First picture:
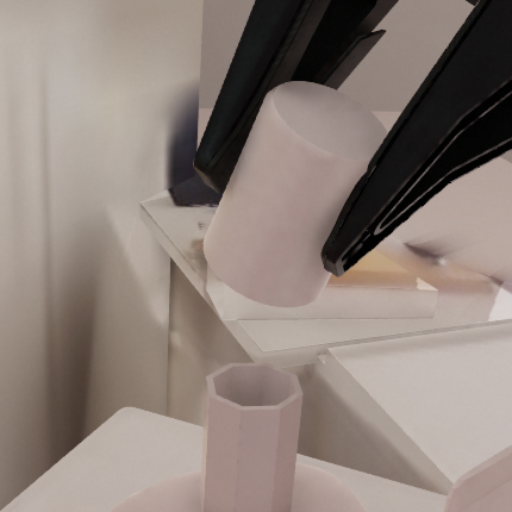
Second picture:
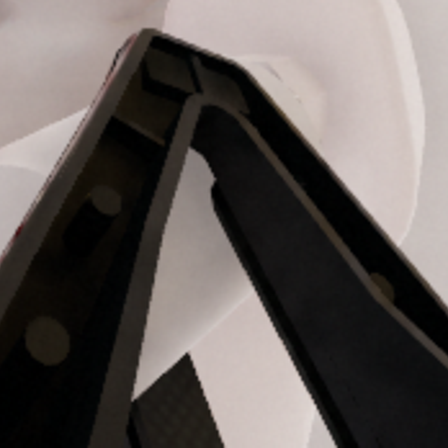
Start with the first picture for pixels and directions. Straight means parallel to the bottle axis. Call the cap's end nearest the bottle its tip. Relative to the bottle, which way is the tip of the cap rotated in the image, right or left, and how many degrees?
Left, 16 degrees
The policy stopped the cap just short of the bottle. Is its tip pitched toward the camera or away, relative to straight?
Its tip is pitched away from the camera.
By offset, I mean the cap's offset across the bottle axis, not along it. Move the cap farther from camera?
No
